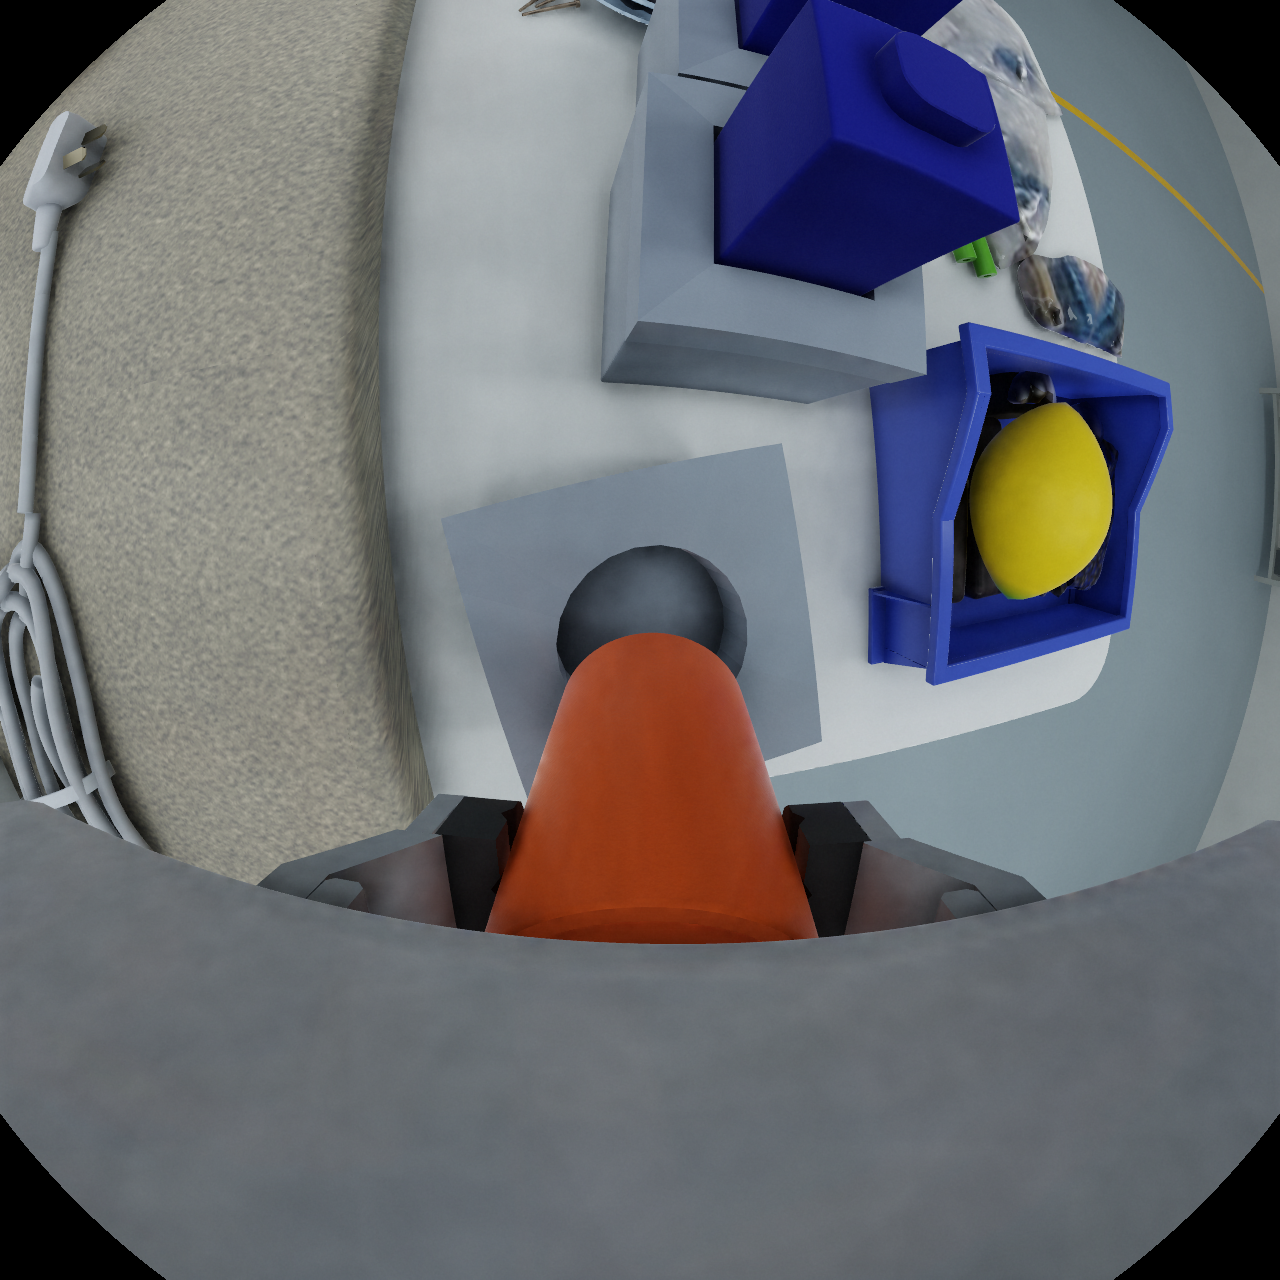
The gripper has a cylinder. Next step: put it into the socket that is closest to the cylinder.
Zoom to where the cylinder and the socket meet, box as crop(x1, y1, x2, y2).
crop(410, 330, 1080, 1000)
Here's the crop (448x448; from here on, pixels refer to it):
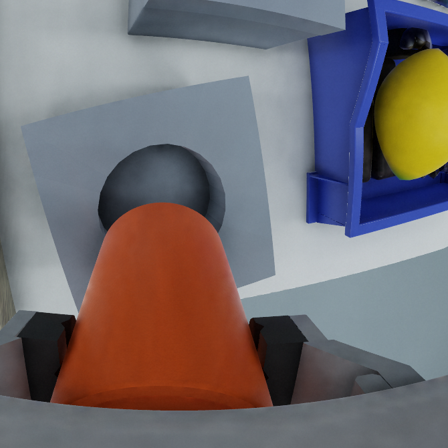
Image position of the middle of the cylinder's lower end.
(162, 260)
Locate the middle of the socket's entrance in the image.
(164, 209)
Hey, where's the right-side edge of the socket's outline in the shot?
(225, 206)
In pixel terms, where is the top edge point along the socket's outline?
(164, 143)
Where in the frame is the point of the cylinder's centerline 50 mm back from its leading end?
(161, 344)
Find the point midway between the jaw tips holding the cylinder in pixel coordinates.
(162, 340)
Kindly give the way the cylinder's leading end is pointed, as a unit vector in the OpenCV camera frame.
[0.02, -0.34, 0.94]
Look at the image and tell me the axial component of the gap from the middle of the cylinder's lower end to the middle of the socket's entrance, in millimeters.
8.3 mm
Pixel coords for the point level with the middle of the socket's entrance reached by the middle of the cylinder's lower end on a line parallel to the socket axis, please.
(157, 252)
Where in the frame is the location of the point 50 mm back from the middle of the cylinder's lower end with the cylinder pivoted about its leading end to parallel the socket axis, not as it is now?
(200, 330)
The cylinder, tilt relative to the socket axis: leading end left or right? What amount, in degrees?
right, 12 degrees
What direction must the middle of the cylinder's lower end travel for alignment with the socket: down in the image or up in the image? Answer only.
up
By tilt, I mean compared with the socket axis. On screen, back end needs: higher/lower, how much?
Higher, 5°
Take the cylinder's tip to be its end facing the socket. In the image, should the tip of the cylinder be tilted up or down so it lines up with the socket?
down
